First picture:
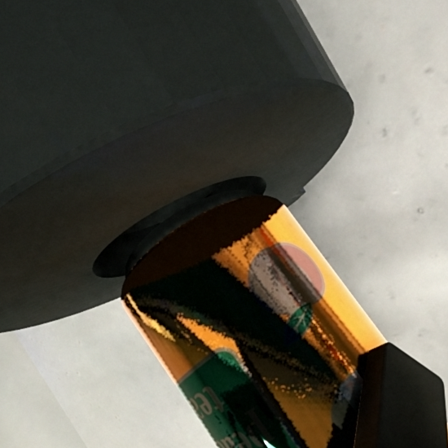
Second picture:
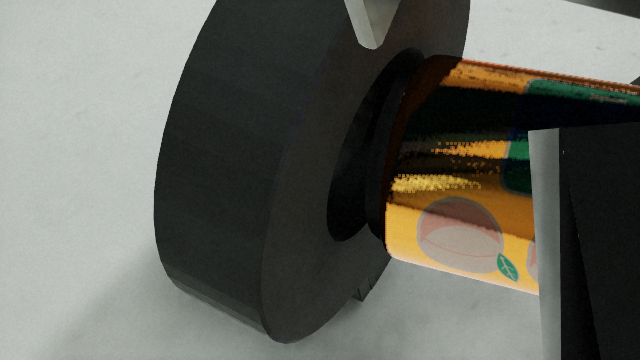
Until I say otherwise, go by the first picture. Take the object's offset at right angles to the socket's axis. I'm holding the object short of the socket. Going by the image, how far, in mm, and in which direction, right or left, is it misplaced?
1.1 mm, right

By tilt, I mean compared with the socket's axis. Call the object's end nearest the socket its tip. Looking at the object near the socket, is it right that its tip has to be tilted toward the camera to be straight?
Yes

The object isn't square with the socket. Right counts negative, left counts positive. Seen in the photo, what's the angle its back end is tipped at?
-3°
